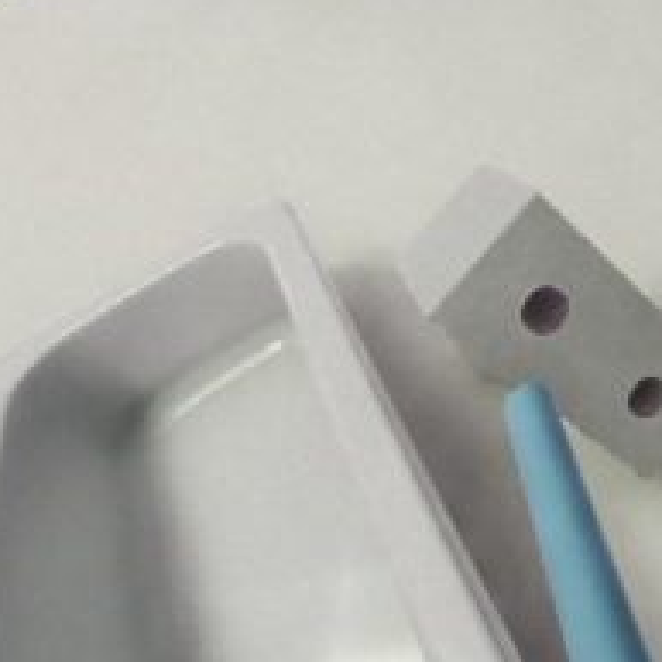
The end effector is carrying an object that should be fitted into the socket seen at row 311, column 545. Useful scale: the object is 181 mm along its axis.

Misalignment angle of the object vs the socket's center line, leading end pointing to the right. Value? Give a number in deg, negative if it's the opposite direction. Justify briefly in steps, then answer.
Leading end at (527, 401)
30 mm back along its center line: (572, 540)
If it were straight, that would be at (610, 514)
The difference has a component of 38.3 px to the left
At about 8.1 px/mm, that's 38.3 / 8.1 = 4.7 mm
Its back end leans asin(4.7 / 30) = 9° that way, so its leading end points to the right
So: +9

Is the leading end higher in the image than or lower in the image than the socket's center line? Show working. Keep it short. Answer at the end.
Leading end at (527, 401), socket at (545, 311)
Gap along the axis ≈ 15.0 mm
Pushed straight in, it lands at (499, 364)
Its miss has a component of 45.2 px toward the bottom of the picture
Scale that way ≈ 5.24 px/mm
Offset = 45.2 / 5.24 = 8.6 mm
So: Lower

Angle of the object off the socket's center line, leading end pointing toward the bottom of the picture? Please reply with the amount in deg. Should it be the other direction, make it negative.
-5
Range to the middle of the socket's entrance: 11.9 cm
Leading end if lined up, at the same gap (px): (579, 341)
